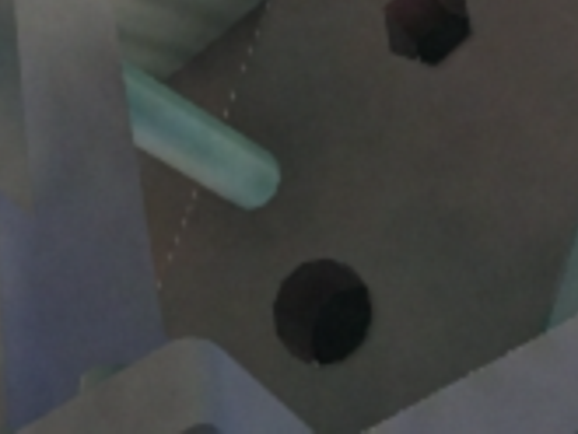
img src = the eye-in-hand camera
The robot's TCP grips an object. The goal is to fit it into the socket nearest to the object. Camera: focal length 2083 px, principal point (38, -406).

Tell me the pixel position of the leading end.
(257, 181)
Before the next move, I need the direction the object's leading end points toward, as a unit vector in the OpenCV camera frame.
[0.60, 0.50, 0.62]
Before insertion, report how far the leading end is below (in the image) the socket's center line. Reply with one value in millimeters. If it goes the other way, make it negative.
-11
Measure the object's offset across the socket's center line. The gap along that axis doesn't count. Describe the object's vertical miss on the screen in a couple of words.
Too far up
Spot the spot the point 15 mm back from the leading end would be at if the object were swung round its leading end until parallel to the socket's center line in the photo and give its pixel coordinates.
(203, 138)
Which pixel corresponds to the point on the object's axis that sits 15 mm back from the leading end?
(177, 132)
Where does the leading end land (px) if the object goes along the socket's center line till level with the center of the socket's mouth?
(297, 213)
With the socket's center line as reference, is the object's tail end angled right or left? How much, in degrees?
11 degrees left
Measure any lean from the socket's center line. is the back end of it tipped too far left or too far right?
left
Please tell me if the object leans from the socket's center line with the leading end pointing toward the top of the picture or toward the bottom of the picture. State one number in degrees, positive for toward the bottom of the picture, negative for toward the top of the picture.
+4
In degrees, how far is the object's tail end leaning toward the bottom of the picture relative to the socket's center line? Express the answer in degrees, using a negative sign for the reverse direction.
-4
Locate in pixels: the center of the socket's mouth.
(322, 311)
